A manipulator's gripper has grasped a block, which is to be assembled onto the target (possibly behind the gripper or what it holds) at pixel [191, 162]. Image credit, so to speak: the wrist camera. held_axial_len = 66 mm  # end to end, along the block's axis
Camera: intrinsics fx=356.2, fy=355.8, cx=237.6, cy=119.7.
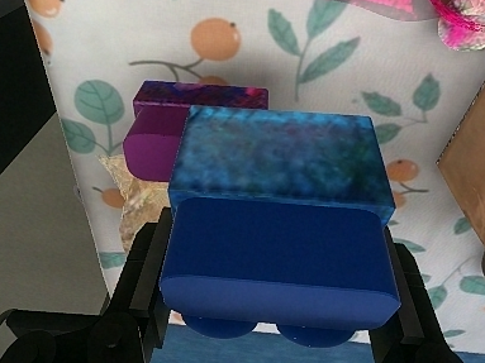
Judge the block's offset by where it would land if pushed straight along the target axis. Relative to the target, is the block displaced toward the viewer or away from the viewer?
Toward the viewer

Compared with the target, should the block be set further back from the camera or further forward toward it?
Further back

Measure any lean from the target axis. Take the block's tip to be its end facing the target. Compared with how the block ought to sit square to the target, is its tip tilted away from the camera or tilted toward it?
Toward it

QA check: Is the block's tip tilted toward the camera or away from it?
The tip is tilted 8° toward the camera.

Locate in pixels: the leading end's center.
x=272, y=167

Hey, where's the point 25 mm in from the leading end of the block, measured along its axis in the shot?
x=271, y=223

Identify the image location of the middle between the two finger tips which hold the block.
x=271, y=234

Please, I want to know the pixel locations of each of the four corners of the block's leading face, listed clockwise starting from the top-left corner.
x=189, y=104, x=372, y=115, x=335, y=215, x=199, y=205

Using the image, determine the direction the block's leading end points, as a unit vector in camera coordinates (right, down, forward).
[0.08, -0.69, 0.72]

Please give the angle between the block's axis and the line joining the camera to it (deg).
51 deg

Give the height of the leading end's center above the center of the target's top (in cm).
0.55 cm

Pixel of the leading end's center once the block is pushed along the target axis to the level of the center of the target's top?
x=272, y=158

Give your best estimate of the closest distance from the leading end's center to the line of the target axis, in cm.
3.42 cm
